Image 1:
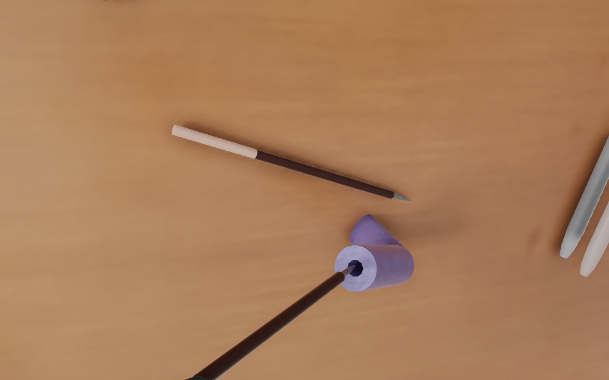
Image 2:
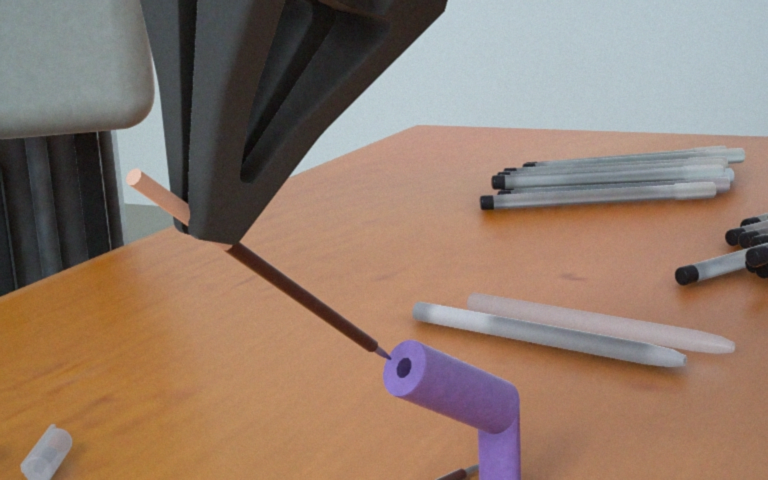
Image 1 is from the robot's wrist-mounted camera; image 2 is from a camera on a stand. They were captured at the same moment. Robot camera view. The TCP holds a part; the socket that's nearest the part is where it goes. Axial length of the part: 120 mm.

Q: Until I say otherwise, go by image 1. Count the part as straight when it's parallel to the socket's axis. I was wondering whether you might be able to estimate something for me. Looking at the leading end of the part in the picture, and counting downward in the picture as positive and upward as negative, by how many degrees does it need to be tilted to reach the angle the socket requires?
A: +17°

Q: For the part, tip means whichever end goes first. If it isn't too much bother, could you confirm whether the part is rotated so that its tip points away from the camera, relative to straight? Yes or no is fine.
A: No

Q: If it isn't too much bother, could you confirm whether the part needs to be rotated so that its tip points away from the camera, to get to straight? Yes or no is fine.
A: Yes

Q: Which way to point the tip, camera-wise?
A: Away from the camera.

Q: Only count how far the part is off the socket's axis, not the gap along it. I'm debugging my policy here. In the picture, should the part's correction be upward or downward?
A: Downward

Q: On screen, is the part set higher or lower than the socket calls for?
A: higher

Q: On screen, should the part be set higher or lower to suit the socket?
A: lower

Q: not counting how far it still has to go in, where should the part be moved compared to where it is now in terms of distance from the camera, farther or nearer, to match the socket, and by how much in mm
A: farther, 1.9 mm
